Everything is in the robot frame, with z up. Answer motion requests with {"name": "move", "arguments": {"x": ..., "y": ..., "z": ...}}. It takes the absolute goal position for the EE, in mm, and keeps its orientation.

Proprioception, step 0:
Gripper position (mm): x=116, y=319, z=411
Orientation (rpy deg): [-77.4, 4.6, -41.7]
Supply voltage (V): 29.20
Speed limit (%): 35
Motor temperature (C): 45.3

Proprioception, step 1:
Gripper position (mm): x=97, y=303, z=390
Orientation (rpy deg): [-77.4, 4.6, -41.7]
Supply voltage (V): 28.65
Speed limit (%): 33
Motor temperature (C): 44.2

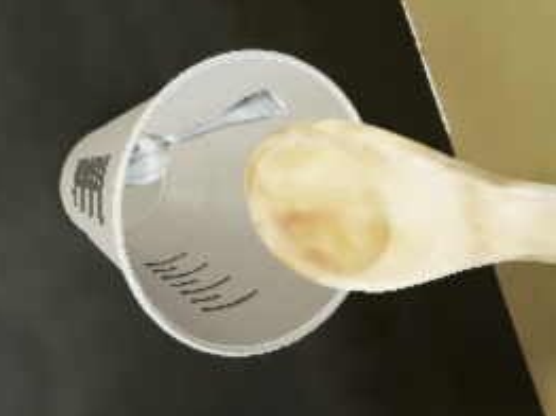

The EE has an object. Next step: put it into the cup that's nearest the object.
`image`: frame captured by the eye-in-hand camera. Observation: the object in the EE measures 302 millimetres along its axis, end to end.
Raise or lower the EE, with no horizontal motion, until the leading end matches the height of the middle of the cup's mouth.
{"name": "move", "arguments": {"x": 97, "y": 303, "z": 379}}

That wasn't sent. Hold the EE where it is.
{"name": "move", "arguments": {"x": 97, "y": 303, "z": 390}}

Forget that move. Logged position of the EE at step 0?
x=116, y=319, z=411
